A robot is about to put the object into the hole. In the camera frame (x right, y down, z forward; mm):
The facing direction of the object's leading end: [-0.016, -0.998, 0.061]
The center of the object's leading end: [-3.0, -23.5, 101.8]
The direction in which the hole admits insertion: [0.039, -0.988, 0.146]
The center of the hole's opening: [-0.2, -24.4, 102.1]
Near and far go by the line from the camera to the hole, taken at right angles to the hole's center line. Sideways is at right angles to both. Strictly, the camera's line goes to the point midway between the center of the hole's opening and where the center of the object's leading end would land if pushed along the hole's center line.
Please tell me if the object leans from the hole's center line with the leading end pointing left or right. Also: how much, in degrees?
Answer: left, 3.3°

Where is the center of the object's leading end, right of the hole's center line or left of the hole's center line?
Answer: left

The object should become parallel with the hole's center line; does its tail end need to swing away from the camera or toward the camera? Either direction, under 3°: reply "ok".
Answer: toward
